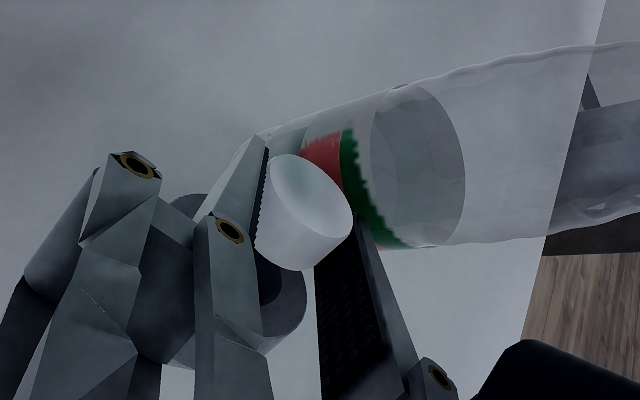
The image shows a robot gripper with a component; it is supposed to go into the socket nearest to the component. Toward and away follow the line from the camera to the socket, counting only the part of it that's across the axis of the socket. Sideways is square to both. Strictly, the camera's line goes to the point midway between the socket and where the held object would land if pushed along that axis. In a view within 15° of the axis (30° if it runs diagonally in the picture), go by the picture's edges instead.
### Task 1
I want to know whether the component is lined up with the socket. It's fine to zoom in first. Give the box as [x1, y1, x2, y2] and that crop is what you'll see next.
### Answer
[130, 120, 380, 370]
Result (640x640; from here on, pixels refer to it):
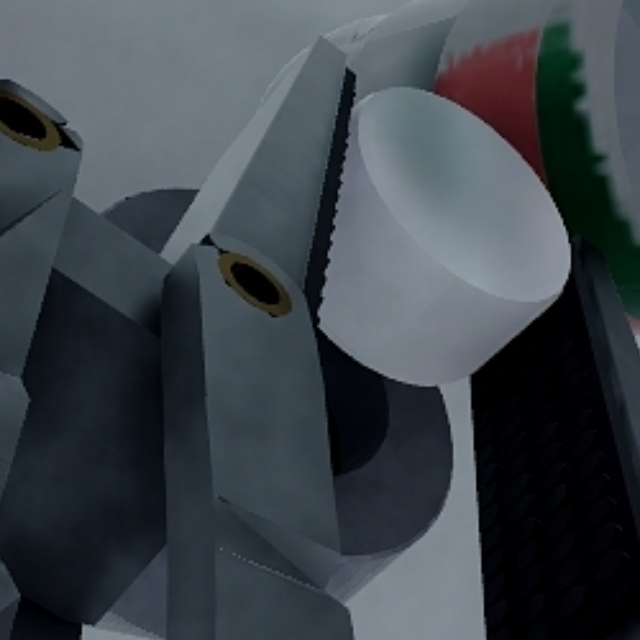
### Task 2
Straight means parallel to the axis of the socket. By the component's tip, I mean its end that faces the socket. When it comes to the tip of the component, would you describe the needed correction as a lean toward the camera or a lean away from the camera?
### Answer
Toward
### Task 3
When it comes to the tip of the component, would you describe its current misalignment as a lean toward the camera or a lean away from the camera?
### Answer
Away
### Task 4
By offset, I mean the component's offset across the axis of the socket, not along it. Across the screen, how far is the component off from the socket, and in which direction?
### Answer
2.1 mm to the right
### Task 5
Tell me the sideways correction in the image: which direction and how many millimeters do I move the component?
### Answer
Left, 2.1 mm
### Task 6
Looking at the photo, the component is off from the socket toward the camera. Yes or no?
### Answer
Yes
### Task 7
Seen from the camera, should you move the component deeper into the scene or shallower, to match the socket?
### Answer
Deeper
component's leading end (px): [377, 280]
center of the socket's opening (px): [279, 358]
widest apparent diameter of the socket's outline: 273 px
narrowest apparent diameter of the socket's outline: 167 px
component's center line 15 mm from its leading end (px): [450, 208]
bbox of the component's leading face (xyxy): [267, 177, 479, 391]
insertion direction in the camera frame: [-0.63, 0.63, 0.45]
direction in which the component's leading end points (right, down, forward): [-0.63, 0.60, 0.49]
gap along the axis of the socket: 20.9 mm
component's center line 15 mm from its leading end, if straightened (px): [451, 204]
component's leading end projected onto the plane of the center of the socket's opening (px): [283, 376]
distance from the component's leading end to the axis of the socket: 2.9 mm
